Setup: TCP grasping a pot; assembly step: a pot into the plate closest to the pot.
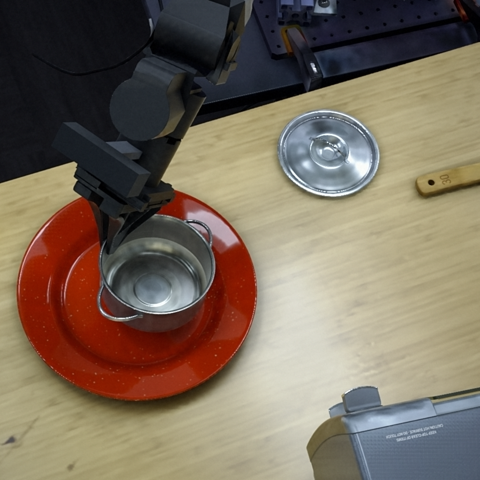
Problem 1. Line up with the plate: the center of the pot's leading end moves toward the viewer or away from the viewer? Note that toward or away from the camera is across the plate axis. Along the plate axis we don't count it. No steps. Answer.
Away
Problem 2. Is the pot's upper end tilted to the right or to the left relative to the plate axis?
Right
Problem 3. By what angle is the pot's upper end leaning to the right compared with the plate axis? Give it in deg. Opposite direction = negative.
4
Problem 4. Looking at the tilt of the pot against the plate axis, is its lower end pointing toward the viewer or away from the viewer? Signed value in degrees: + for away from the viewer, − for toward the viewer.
-5
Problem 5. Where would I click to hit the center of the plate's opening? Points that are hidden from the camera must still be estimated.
(137, 285)
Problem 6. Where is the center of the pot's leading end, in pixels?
(152, 289)
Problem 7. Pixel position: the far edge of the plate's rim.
(140, 187)
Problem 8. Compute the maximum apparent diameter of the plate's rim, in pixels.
229 px
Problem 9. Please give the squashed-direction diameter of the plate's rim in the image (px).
206 px
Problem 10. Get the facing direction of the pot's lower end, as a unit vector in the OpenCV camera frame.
[-0.15, 0.54, 0.83]
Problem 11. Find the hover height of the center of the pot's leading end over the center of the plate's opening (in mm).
5.0 mm
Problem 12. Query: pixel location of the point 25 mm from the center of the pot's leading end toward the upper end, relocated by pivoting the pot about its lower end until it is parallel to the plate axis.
(153, 279)
